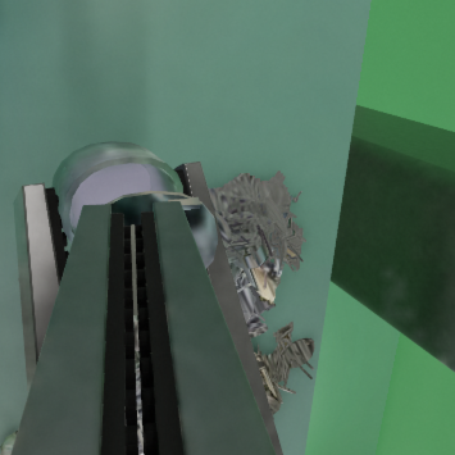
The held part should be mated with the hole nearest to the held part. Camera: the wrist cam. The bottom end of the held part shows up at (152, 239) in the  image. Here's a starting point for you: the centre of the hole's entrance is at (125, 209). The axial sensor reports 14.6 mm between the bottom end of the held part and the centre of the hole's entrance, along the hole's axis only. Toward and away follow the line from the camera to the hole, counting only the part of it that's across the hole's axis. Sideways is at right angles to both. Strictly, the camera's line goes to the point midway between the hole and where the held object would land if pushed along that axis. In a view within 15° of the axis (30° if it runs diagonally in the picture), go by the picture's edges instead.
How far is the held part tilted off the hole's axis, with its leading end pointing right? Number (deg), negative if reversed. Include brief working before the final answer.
Leading end at (152, 239)
10 mm back along its center line: (156, 270)
If it were straight, that would be at (176, 266)
The difference has a component of 17.9 px left
At about 6.04 px/mm, that's 17.9 / 6.04 = 3.0 mm
Its rear end leans asin(3.0 / 10) = 17° that way, so its leading end points right
So: 17
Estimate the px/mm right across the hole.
4.8
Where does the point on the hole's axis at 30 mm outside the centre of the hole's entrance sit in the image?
(191, 283)
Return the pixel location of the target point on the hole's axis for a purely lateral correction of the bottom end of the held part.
(153, 240)
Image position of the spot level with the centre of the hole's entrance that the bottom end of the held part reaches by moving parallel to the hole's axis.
(125, 208)
